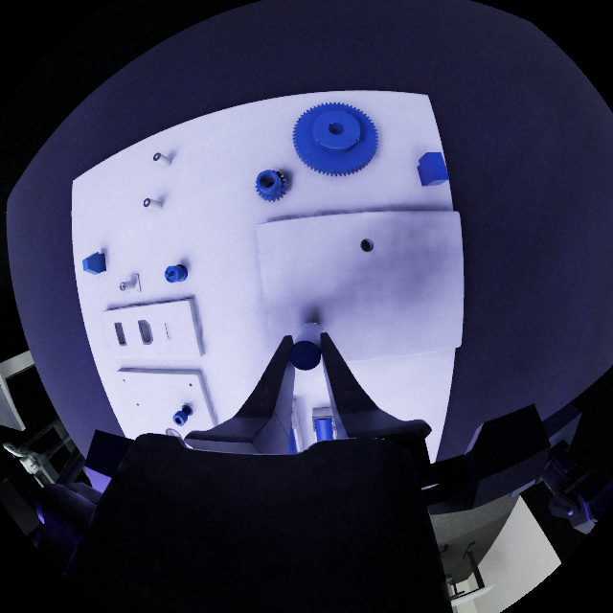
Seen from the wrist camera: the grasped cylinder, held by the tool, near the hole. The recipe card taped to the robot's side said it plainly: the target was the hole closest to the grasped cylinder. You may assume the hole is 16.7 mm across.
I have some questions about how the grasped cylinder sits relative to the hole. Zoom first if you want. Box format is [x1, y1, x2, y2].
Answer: [250, 290, 350, 390]
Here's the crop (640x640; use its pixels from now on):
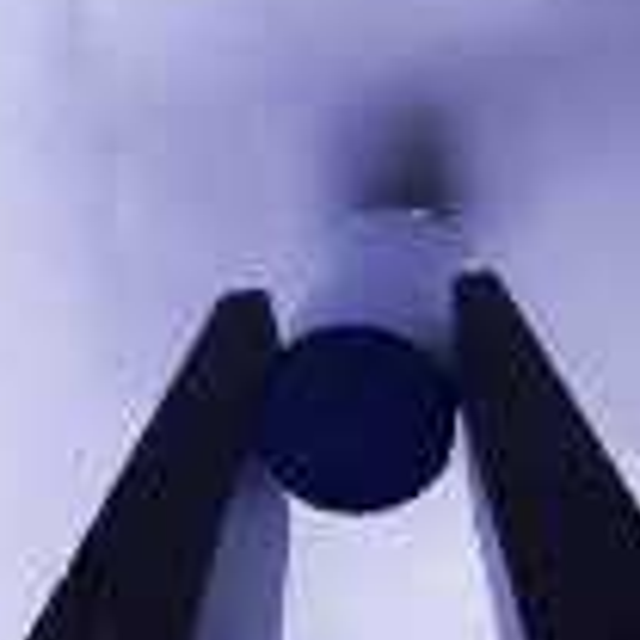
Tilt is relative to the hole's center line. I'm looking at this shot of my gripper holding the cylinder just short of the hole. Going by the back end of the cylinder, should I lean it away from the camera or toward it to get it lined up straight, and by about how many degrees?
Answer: Away from the camera, 5°
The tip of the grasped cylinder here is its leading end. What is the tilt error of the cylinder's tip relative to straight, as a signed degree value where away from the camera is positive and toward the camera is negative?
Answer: +5°
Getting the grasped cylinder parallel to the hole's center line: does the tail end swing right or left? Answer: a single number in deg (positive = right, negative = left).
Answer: +2
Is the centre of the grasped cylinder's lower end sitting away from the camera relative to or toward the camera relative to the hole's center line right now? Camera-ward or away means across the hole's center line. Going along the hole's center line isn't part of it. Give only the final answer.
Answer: Toward
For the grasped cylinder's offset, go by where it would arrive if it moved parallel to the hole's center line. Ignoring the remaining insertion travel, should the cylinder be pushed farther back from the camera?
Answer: Yes.
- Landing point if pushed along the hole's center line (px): [397, 267]
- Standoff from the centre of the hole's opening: 4.4 mm
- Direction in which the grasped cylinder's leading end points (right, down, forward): [0.08, -0.12, 0.99]
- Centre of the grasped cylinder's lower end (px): [395, 279]
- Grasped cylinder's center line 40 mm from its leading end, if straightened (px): [374, 425]
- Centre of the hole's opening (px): [396, 280]
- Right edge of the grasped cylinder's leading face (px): [469, 290]
